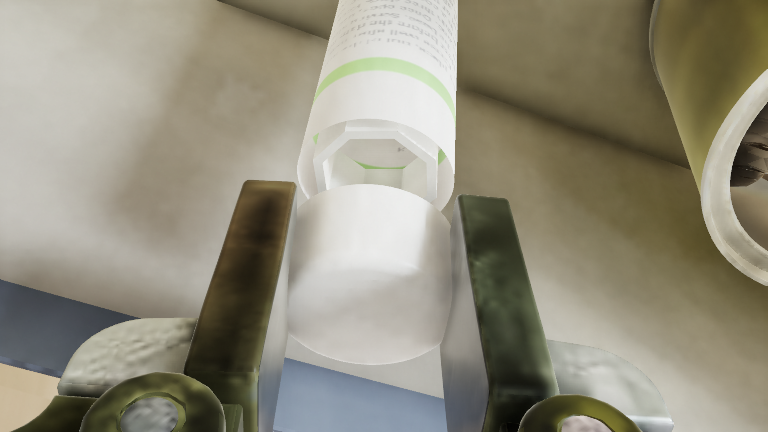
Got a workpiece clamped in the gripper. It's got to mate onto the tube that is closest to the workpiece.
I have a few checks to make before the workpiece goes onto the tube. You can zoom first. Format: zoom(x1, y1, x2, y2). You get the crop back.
zoom(230, 60, 530, 360)
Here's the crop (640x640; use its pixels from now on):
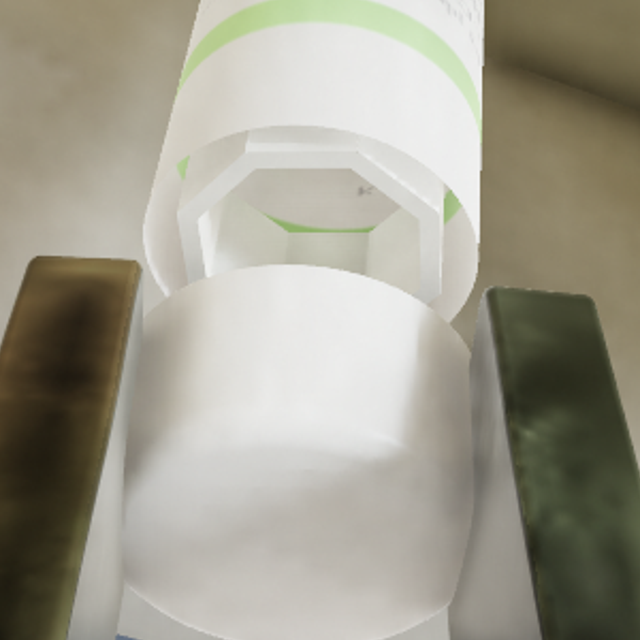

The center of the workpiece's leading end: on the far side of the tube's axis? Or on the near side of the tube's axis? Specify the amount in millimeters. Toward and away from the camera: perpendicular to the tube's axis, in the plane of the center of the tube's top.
far side, 4 mm

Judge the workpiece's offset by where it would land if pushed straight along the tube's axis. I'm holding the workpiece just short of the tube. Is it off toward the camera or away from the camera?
It's off away from the camera.

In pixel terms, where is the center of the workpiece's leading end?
(300, 391)

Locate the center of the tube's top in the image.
(310, 254)

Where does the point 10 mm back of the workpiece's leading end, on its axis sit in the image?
(292, 503)

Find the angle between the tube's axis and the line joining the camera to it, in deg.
41.9°

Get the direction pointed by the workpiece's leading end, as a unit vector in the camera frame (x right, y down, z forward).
[0.04, -0.70, 0.71]

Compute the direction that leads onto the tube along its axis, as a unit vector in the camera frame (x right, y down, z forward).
[0.07, -0.70, 0.71]

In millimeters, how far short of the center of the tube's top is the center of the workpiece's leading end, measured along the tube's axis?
9 mm

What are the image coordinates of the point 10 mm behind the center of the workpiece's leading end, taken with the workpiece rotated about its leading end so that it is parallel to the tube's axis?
(288, 503)

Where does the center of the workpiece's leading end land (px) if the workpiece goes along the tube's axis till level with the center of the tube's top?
(310, 299)
